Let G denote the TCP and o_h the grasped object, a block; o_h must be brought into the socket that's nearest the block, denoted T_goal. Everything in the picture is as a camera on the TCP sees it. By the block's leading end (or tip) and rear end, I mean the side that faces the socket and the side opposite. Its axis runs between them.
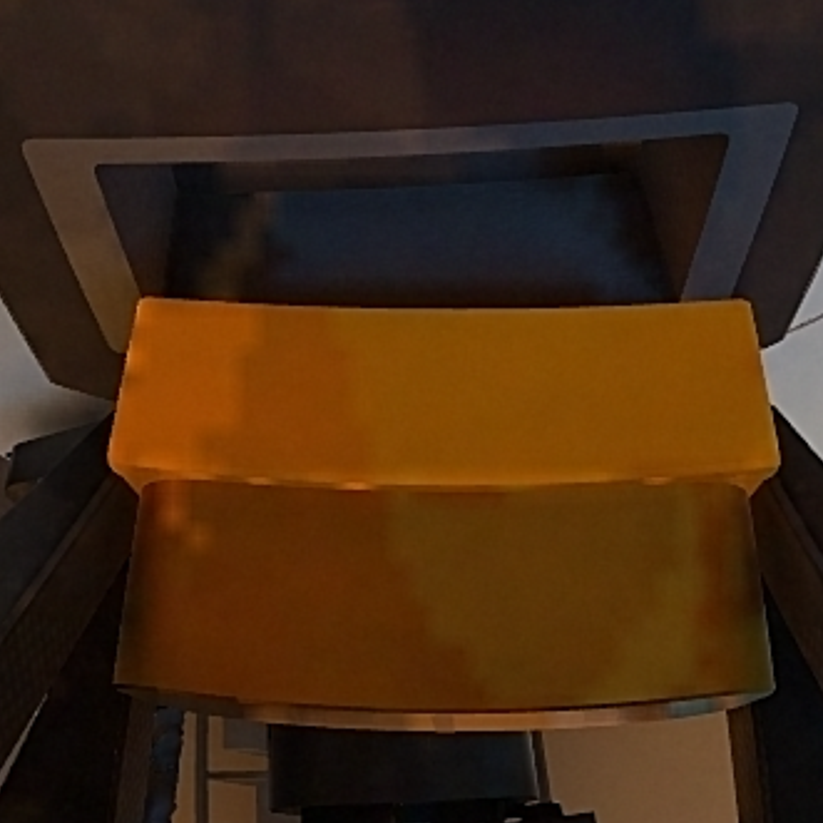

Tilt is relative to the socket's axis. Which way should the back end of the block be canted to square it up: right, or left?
It should be canted right.
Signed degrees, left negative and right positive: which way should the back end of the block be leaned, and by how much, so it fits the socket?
+5°
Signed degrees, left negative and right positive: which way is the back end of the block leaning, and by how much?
-5°
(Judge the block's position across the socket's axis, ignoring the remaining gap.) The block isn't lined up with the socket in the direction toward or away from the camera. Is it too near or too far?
Too far
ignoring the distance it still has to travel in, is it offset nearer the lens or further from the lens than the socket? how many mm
further from the lens, 12.1 mm
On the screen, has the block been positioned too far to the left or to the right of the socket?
It has been positioned too far to the right.
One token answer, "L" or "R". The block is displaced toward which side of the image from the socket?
R
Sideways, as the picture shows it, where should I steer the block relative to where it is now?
Further left
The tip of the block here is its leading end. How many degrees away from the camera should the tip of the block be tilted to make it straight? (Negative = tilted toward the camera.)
5°
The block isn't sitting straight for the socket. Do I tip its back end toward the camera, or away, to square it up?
Toward
